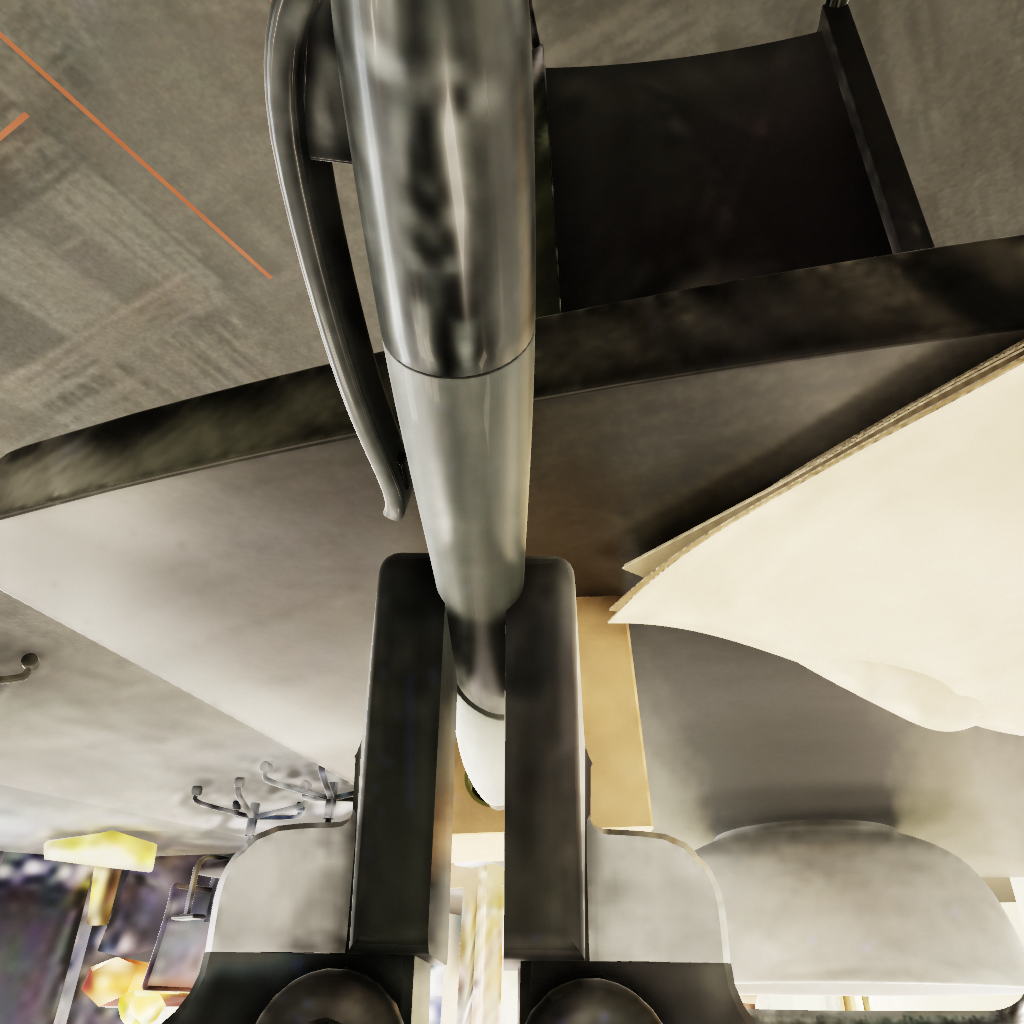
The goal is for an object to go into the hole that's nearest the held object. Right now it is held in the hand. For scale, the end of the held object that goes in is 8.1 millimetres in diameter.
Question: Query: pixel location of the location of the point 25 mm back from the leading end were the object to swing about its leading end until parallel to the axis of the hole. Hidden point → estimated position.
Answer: x=495, y=762
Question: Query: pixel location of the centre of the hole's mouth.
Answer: x=494, y=776
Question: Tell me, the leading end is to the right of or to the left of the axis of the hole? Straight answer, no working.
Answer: Right
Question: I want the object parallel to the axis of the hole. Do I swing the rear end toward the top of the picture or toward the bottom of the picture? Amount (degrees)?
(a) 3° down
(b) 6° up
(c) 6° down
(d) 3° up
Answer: a
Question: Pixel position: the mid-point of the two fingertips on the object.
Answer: x=483, y=594
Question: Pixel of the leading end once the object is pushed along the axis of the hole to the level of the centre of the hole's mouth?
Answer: x=499, y=806
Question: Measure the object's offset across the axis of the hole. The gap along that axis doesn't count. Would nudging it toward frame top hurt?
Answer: No
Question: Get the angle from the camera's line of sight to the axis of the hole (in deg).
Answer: 14
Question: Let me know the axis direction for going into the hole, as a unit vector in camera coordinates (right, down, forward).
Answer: [0.01, 0.54, 0.84]
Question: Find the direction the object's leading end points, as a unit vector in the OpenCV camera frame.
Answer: [0.01, 0.58, 0.82]
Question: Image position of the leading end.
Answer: x=499, y=799
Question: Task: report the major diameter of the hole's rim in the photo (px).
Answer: 53
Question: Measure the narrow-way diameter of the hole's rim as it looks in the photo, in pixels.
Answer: 52
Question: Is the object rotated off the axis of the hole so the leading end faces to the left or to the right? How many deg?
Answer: 0°
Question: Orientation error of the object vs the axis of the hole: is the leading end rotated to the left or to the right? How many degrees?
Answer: 0°
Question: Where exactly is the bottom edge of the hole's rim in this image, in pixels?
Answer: x=493, y=803
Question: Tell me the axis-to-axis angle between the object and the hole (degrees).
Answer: 3
